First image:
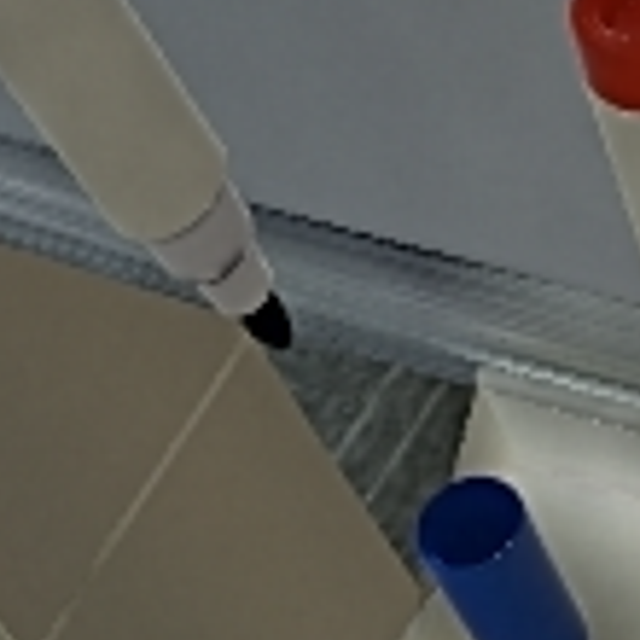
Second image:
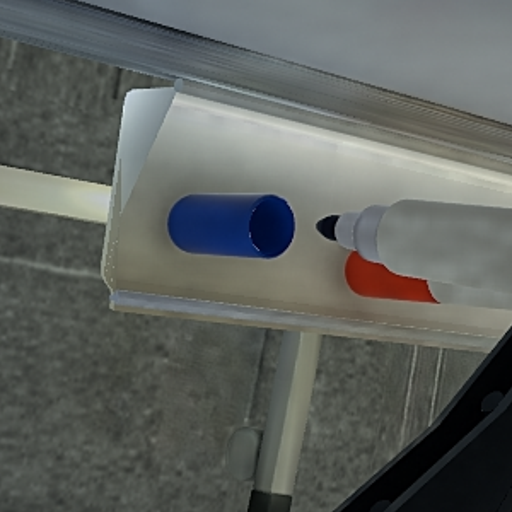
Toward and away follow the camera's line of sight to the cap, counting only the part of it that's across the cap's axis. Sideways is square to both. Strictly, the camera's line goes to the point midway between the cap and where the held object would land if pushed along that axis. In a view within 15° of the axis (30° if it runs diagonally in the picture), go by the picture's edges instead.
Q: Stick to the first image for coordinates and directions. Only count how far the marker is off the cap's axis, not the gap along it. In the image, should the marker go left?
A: No
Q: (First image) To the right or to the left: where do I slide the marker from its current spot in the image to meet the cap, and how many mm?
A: To the right, 6 mm
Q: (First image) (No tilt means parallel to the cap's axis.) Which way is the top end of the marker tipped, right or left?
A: It's tipped left.
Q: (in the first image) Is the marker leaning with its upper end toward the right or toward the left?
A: Its upper end is leaning toward the left.
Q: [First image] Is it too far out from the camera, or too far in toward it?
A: Too far out from the camera, 8 mm.
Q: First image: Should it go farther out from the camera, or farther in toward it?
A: Farther in toward the camera, 8 mm.
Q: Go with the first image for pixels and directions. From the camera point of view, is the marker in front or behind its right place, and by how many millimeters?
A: Behind, 8 mm
